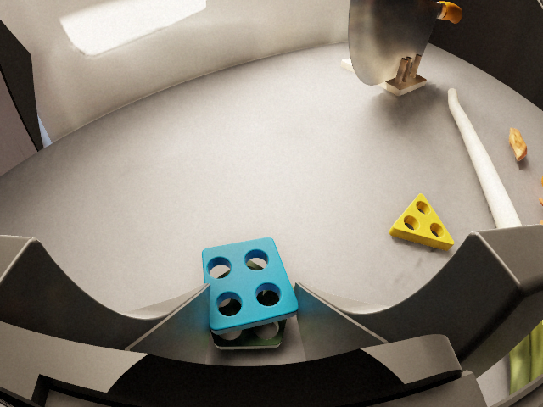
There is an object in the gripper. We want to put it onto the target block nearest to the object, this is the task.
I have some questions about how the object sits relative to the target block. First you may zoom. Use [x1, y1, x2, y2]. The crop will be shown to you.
[140, 180, 350, 390]
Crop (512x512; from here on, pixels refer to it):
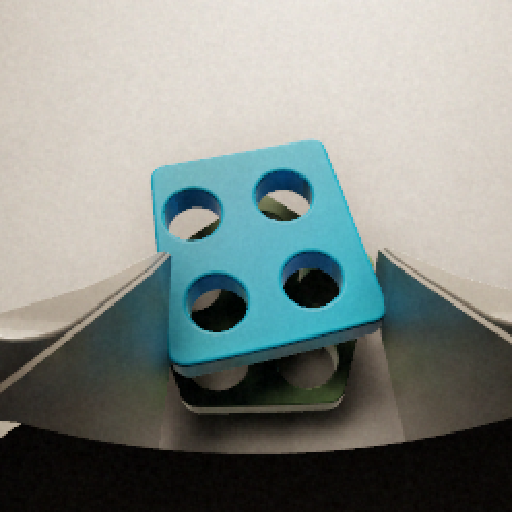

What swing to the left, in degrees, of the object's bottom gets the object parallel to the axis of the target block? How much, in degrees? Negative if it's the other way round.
1

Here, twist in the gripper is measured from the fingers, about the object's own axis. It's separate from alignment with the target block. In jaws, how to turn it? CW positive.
+13°

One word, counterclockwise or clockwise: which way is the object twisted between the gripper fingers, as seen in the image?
counterclockwise

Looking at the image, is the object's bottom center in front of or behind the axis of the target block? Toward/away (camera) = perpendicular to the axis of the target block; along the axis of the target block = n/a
Behind

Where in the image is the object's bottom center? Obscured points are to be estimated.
(256, 259)

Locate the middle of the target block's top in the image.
(260, 302)

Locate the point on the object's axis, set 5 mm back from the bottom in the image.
(255, 249)

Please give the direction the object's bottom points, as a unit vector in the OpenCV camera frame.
[-0.05, 0.66, 0.75]

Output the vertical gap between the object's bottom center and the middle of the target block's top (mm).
5.6

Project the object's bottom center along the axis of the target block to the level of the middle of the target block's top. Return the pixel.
(256, 269)
